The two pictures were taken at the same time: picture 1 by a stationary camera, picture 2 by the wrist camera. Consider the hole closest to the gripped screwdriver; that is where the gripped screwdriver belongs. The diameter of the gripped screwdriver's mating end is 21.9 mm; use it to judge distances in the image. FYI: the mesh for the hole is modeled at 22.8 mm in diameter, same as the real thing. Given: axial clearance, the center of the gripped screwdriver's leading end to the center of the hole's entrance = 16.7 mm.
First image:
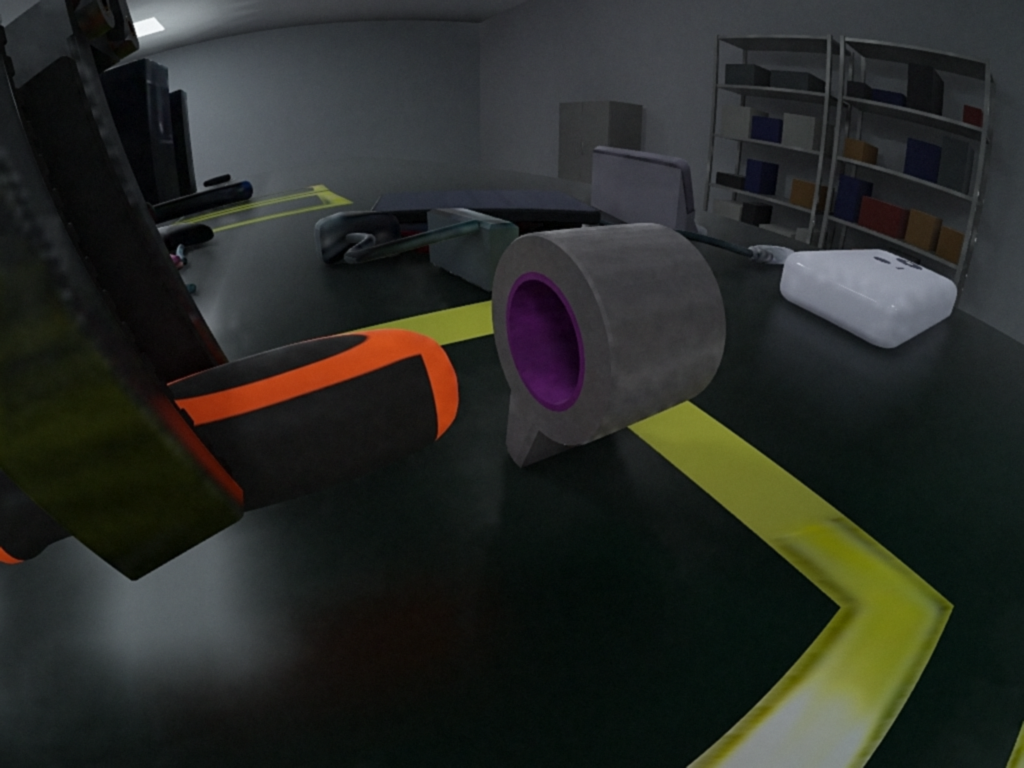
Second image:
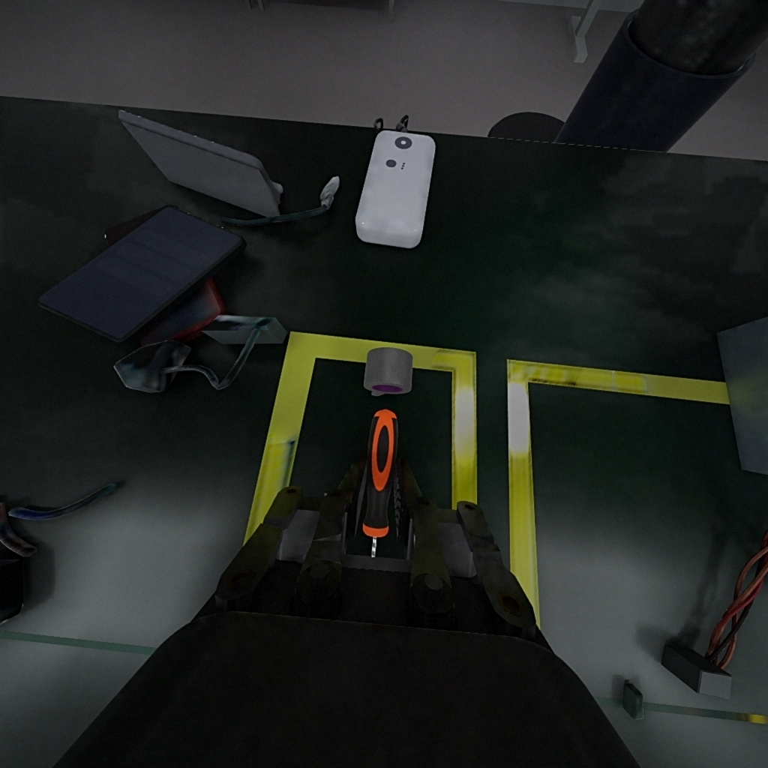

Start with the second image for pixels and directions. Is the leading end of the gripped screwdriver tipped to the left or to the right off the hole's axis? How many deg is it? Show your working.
Leading end at (386, 409)
50 mm back along its center line: (380, 475)
If it were straight, that would be at (380, 475)
The difference has a component of 0.4 px to the left
At about 1.33 px/mm, that's 0.4 / 1.33 = 0.3 mm
Its tail end leans asin(0.3 / 50) = 0° that way
Answer: 0 degrees
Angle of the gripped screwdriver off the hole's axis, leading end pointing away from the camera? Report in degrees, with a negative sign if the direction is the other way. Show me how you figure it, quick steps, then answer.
If it were straight, the gripped screwdriver would be seen about 82° from end-on
It's seen about 82° from end-on
Its tail end leans 82 - 82 = 0°
Answer: 0
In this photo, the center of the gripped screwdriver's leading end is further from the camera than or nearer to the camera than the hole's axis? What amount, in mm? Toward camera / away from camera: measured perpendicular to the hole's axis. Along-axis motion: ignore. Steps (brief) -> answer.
The second image: leading end at (386, 409), hole at (387, 388)
The first image: leading end at (456, 375), hole at (540, 342)
Let g be the gap along the axis, d the offset away from the second image's camera, and s the offset to the right in the second image
s ≈ 0.4 mm
In the second image it looks 16.6 mm out along the axis: 0.97 g + 0.23 d = 16.6
In the first image it looks 1.6 mm across the axis (down is positive): 0.87 d + 0.5 s = 1.6
Solving: g = 16.7 mm, d = 1.6 mm
Answer: Further, 1.6 mm
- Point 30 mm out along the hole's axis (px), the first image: (376, 386)
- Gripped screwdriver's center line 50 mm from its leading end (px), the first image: (160, 460)
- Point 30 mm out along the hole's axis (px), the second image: (384, 425)
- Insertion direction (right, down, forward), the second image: [0.08, -0.96, 0.25]
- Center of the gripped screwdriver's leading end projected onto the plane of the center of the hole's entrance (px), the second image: (387, 389)
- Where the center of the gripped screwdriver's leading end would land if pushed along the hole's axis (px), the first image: (541, 352)
